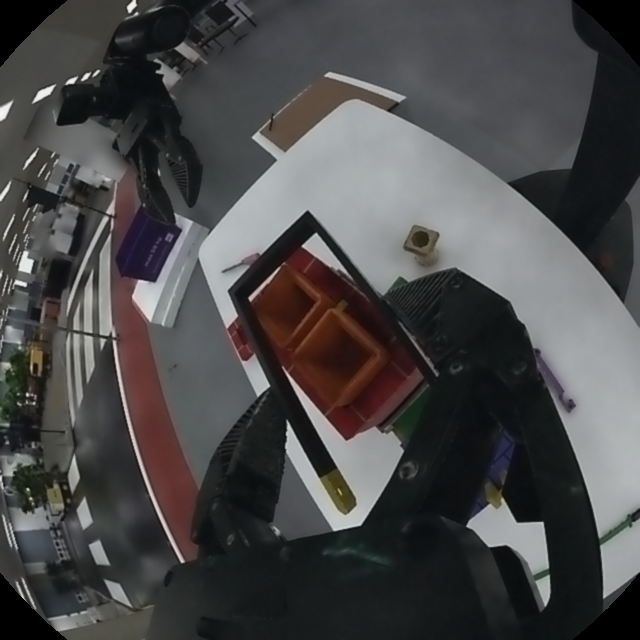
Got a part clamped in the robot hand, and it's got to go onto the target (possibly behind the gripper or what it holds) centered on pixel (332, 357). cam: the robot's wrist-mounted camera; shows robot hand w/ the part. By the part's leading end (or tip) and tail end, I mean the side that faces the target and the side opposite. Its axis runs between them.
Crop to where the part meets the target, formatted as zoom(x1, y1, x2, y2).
zoom(110, 160, 500, 550)
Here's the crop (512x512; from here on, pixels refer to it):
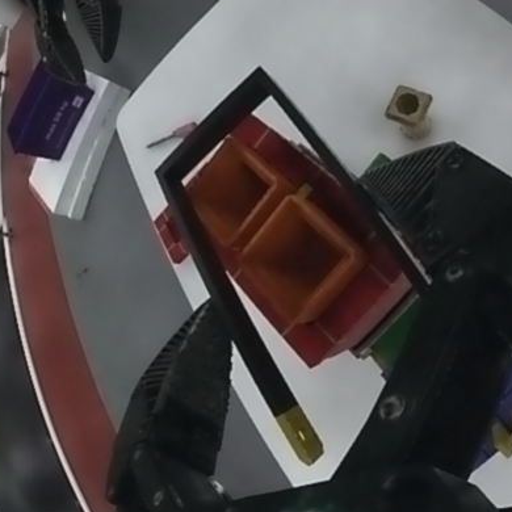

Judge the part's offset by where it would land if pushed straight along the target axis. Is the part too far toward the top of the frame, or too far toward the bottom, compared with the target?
Too far toward the top

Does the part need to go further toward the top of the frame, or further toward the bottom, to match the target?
Further toward the bottom

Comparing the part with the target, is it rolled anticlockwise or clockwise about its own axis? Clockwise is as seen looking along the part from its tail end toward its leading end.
Clockwise

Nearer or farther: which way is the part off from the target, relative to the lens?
Nearer

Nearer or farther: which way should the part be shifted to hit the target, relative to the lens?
Farther
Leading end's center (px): (296, 254)
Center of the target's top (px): (291, 258)
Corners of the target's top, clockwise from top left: (290, 189), (361, 254), (292, 330), (232, 261)
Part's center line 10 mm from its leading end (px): (285, 252)
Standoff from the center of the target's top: 2.0 mm
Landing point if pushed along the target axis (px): (298, 254)
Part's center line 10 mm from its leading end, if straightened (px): (285, 252)
